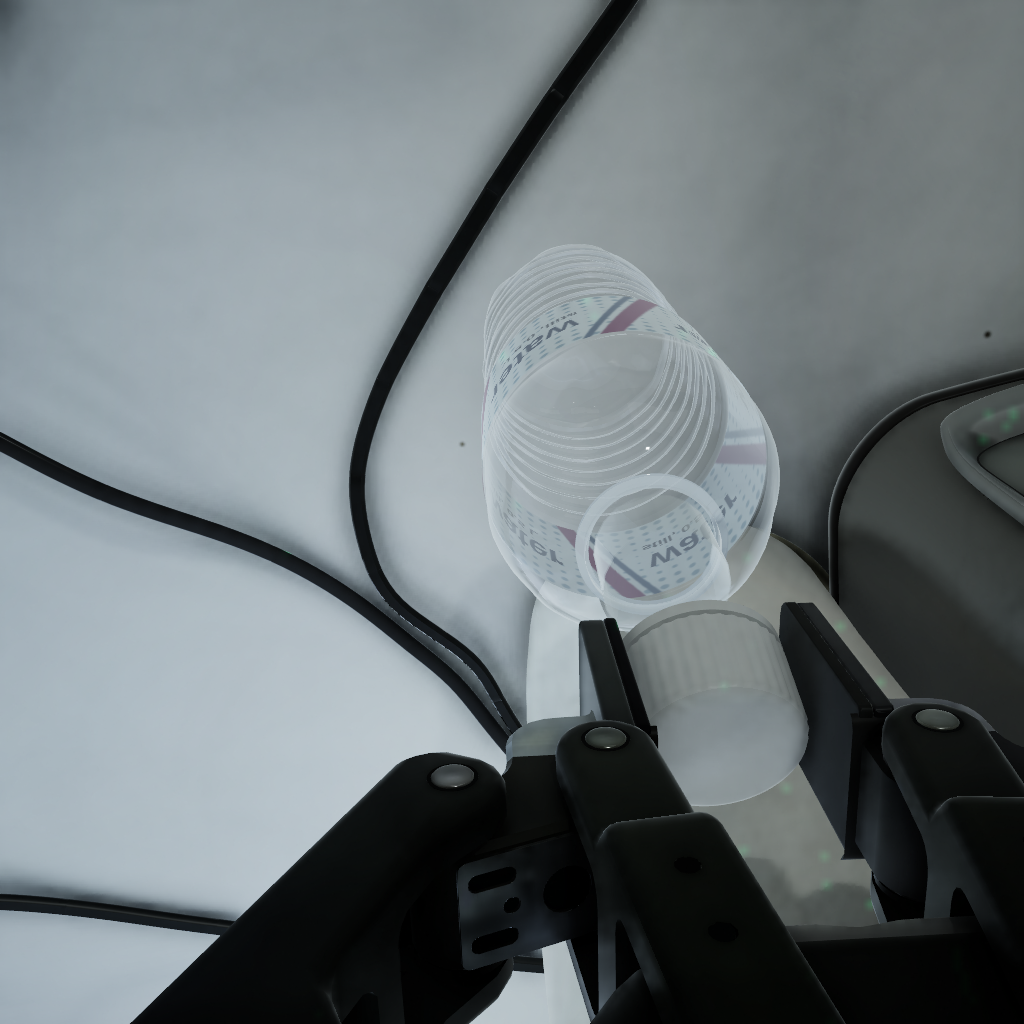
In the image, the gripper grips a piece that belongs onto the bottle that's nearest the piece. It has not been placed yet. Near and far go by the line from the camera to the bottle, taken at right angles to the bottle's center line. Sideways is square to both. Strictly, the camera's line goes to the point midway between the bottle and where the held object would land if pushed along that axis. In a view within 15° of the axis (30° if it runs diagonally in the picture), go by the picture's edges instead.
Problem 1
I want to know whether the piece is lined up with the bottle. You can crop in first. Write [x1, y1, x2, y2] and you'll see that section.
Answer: [480, 480, 850, 850]
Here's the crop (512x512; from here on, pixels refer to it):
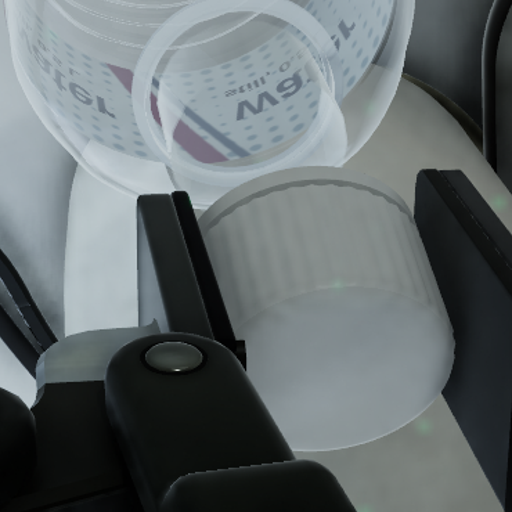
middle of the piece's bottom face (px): (299, 254)
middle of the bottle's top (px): (257, 149)
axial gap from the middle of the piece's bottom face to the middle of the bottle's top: 15.1 mm
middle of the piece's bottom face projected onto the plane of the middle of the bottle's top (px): (276, 192)
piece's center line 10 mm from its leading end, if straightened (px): (316, 302)

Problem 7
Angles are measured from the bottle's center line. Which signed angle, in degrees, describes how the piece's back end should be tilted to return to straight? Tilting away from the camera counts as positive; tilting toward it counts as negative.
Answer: -13°

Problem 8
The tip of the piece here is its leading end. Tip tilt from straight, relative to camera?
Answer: 13° toward the camera.

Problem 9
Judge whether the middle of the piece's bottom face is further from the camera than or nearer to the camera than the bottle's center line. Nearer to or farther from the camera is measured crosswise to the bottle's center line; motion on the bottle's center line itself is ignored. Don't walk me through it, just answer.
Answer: further

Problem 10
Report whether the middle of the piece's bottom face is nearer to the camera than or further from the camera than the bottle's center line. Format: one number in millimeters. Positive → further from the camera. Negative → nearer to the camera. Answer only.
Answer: 6.7

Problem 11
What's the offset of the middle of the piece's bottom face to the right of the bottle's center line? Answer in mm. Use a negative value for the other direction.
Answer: 0.3
